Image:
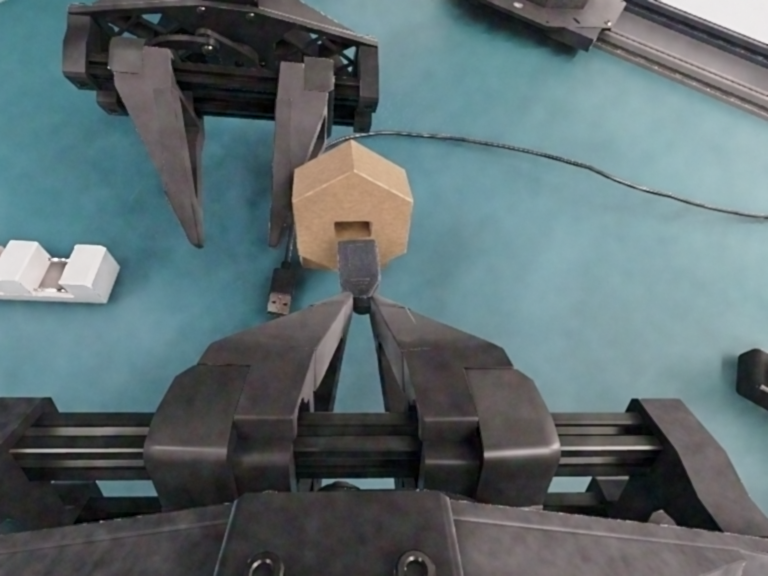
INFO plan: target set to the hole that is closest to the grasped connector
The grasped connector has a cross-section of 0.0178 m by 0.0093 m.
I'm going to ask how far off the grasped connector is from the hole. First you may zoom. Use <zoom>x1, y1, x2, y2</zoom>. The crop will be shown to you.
<zoom>260, 180, 430, 350</zoom>
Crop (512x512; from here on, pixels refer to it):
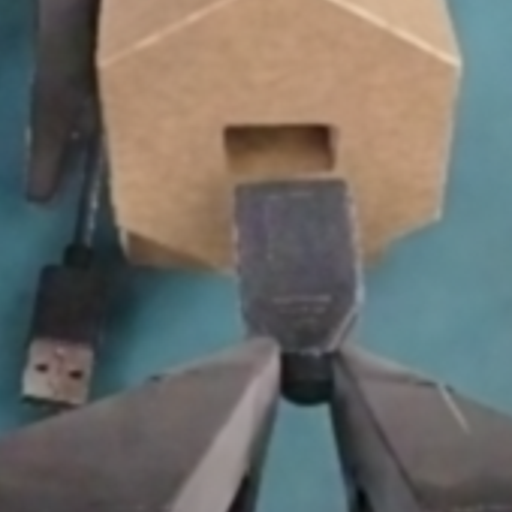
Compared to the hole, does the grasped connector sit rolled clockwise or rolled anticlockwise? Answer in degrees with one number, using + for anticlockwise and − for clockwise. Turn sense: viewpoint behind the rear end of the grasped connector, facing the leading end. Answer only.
+1
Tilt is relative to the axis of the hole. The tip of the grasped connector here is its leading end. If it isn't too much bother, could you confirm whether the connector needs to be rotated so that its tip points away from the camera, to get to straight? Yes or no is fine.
Yes
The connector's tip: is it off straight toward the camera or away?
Toward, by 9°.
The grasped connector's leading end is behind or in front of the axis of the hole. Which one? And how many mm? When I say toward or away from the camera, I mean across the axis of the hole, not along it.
In front, 2.7 mm
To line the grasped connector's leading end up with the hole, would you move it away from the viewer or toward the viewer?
Away
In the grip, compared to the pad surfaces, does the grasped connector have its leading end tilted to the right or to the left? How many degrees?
Left, 5°
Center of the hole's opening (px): (281,149)
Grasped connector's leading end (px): (291,197)
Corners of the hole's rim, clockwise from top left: (222,124), (340,123), (337,173), (223,174)
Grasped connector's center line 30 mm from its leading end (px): (305,365)
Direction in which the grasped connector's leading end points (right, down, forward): [-0.10, -0.82, 0.56]
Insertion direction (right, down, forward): [-0.11, -0.72, 0.68]
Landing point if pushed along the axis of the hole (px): (285,135)
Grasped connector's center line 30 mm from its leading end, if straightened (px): (304,342)
